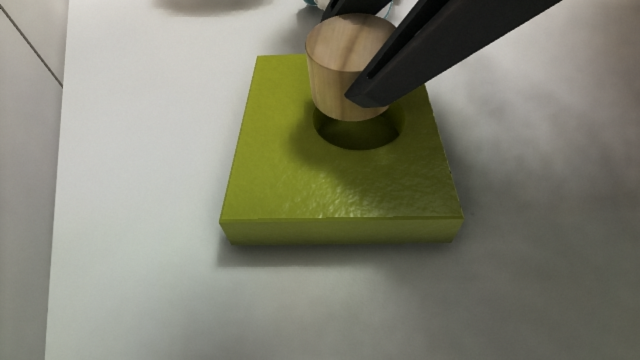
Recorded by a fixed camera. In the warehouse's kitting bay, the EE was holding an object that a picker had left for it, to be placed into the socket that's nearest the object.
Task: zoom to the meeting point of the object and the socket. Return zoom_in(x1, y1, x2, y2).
zoom_in(260, 30, 460, 230)
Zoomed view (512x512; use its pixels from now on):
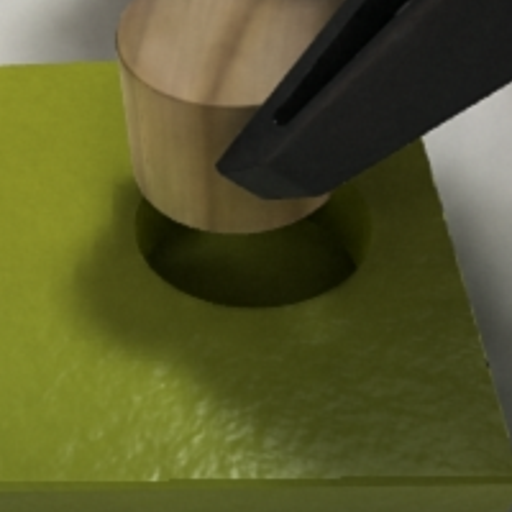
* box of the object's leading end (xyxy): [133, 88, 346, 234]
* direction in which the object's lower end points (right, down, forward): [0.08, 0.55, 0.83]
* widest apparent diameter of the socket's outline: 238 px
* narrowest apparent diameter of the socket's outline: 159 px
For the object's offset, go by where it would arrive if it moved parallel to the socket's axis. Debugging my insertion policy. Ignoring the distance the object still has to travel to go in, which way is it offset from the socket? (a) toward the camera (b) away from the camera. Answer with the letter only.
b
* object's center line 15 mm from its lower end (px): (238,69)
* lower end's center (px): (238,156)
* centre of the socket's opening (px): (252,221)
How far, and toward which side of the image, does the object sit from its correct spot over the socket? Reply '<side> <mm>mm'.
left 2.5mm
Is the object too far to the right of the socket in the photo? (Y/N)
N
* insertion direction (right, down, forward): [0.05, 0.61, 0.79]
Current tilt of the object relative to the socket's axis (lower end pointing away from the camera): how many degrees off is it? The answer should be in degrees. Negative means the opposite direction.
5
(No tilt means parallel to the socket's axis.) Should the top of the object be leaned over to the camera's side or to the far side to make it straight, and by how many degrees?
To the far side, 5 degrees.
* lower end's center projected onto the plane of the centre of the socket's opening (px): (236,205)
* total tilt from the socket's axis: 5 degrees
